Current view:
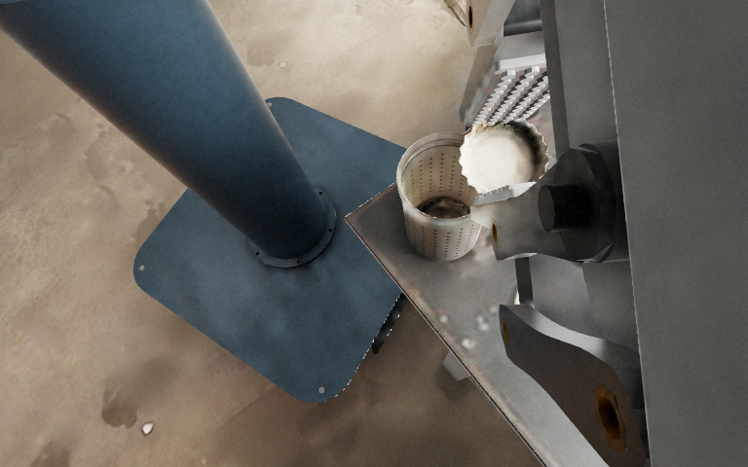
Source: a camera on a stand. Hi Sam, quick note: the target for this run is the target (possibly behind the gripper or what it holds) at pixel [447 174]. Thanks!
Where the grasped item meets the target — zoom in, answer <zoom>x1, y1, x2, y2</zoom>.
<zoom>310, 0, 690, 380</zoom>
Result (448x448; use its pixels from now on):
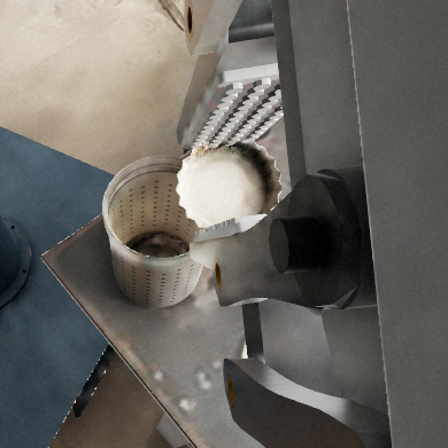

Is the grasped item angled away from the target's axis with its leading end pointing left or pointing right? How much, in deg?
left, 6 degrees

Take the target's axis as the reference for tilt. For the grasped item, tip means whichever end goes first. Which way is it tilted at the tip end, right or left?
left

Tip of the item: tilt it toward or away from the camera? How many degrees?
Toward, 23°

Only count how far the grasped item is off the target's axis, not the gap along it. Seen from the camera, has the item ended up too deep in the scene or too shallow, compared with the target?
Too deep

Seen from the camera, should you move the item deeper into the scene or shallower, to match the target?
Shallower
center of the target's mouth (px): [161, 205]
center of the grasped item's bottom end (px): [224, 188]
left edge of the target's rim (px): [105, 195]
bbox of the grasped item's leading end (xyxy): [180, 145, 268, 230]
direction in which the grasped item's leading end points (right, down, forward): [0.11, -0.04, 0.99]
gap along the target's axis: 8 mm
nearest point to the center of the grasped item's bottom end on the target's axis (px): [163, 192]
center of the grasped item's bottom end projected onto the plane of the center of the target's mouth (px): [220, 201]
